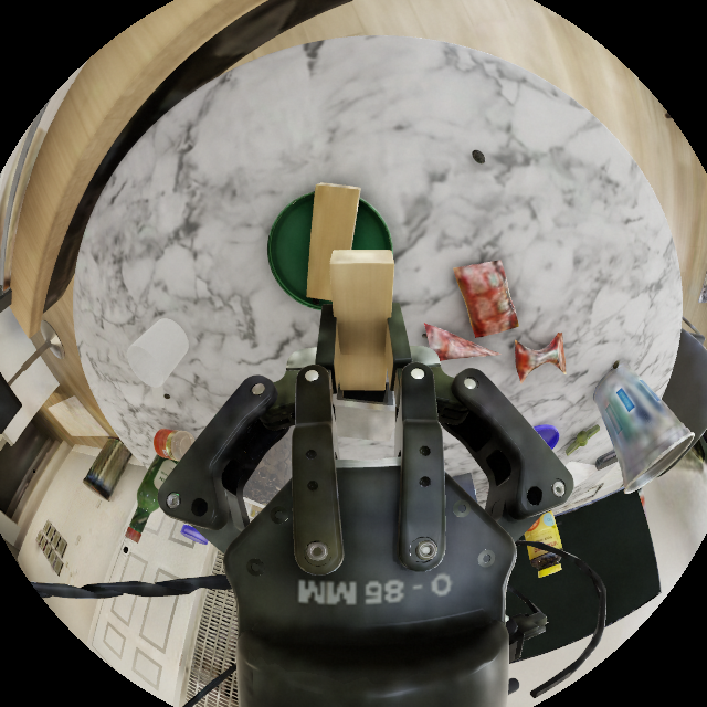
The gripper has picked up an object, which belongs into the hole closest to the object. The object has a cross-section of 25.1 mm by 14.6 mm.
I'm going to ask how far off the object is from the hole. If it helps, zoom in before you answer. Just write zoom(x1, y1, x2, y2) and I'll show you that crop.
zoom(270, 180, 520, 430)
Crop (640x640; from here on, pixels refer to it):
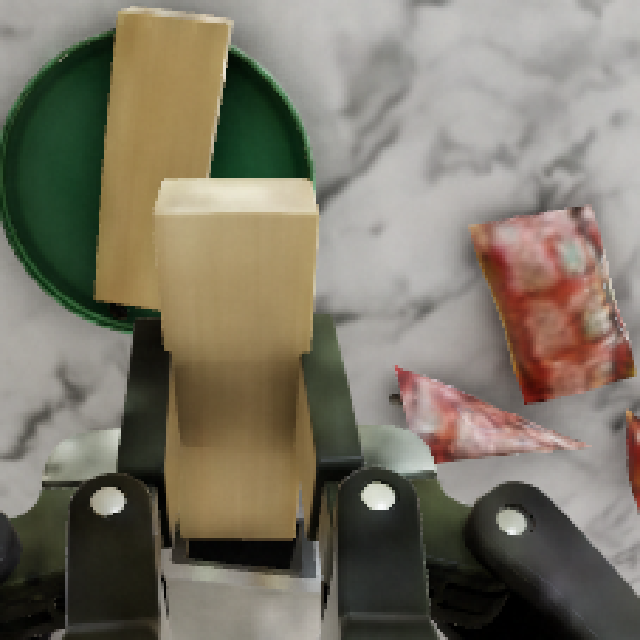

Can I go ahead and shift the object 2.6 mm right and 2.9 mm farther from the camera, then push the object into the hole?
Not yet. That move goes the wrong way. Swing the object's rear end 6.1° right and 7.5° farther from the camera, pivoting on its leading end. Twist it 2.2° clockwise, as seen from its rear end. Move the object 2.6 mm right and 2.9 mm closer to the camera. Then guide it straight in.

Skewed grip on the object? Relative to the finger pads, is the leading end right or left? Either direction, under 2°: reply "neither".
neither

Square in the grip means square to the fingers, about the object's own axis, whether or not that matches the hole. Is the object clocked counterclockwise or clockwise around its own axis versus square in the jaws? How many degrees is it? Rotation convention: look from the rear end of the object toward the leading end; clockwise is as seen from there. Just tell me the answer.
Clockwise, 2.3°

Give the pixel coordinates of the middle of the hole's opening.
[245, 540]

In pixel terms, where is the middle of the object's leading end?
[238, 515]

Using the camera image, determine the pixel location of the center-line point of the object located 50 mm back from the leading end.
[237, 328]

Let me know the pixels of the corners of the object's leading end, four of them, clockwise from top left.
[184, 491], [292, 491], [295, 540], [180, 539]

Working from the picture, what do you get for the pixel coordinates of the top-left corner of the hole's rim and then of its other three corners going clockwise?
[191, 511], [300, 523], [302, 571], [185, 558]

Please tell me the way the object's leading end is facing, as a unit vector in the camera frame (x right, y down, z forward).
[0.03, 0.73, 0.69]

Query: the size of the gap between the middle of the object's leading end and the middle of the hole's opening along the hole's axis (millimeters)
4.7 mm

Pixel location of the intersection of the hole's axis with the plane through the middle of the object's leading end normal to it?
[247, 525]

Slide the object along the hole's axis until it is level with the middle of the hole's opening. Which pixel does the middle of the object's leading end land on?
[235, 530]

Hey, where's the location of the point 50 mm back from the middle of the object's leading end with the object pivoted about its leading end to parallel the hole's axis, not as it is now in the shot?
[270, 314]
